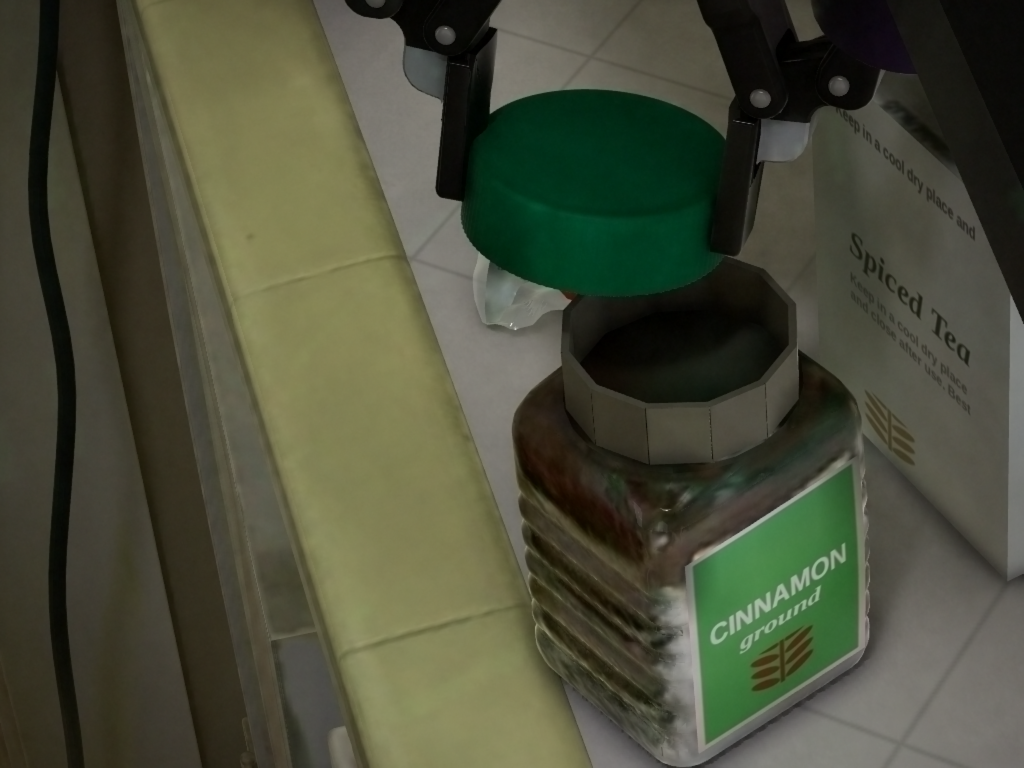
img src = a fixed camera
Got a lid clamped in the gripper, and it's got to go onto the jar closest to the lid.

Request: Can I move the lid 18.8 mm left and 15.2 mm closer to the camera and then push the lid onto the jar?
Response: No. That move goes the wrong way. Swing the lid's upper end 9 deg left and 10 deg closer to the camera, pivoting on its lower end. Shift the lid 18.8 mm right and 15.2 mm closer to the camera. Then push it straight on.
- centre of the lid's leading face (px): (594, 226)
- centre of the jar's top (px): (678, 328)
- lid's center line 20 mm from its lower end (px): (602, 156)
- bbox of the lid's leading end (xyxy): [460, 159, 729, 297]
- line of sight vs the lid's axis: 60 deg
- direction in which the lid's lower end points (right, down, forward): [-0.08, 0.84, 0.54]
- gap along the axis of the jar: 22.0 mm
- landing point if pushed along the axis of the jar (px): (600, 293)
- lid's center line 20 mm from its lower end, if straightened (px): (589, 163)
